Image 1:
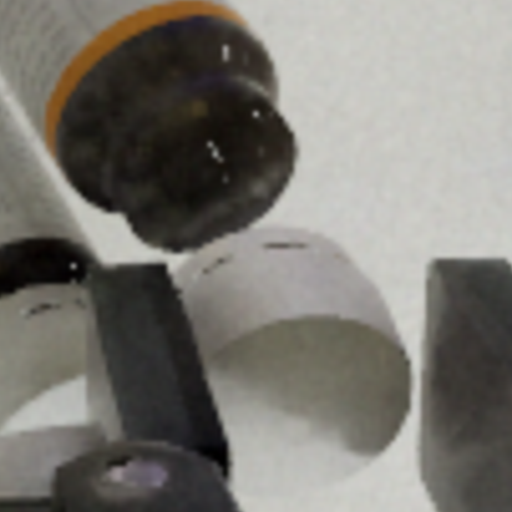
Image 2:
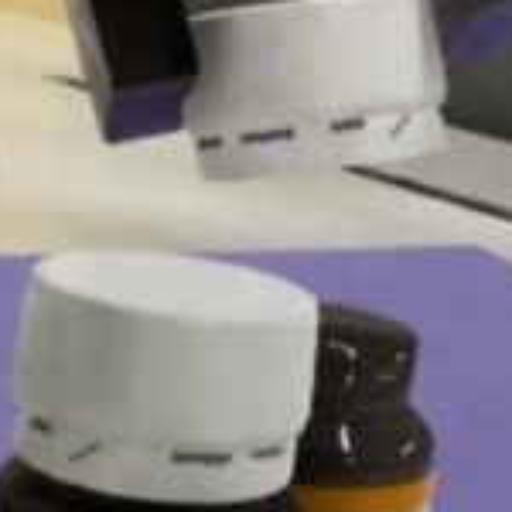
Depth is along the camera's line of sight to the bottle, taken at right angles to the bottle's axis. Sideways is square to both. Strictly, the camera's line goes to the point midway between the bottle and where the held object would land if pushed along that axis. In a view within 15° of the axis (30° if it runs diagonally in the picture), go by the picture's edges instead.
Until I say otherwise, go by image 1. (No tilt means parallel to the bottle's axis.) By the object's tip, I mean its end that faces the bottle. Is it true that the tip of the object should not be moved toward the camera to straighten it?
No

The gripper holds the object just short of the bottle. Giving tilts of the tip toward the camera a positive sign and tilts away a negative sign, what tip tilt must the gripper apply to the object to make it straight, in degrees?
+14.2°

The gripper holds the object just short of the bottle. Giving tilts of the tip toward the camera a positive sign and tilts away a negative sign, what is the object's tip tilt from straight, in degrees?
-14.2°

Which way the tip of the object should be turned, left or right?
It should be turned to the left.

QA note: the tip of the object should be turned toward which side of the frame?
Left

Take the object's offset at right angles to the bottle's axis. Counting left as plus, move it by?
-3.5 mm

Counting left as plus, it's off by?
3.5 mm

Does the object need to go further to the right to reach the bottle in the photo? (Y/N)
Y

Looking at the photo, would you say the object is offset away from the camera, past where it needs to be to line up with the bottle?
Yes

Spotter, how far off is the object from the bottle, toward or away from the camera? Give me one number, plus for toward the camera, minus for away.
-2.2 mm

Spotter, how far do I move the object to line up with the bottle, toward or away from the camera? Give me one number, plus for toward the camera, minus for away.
+2.2 mm
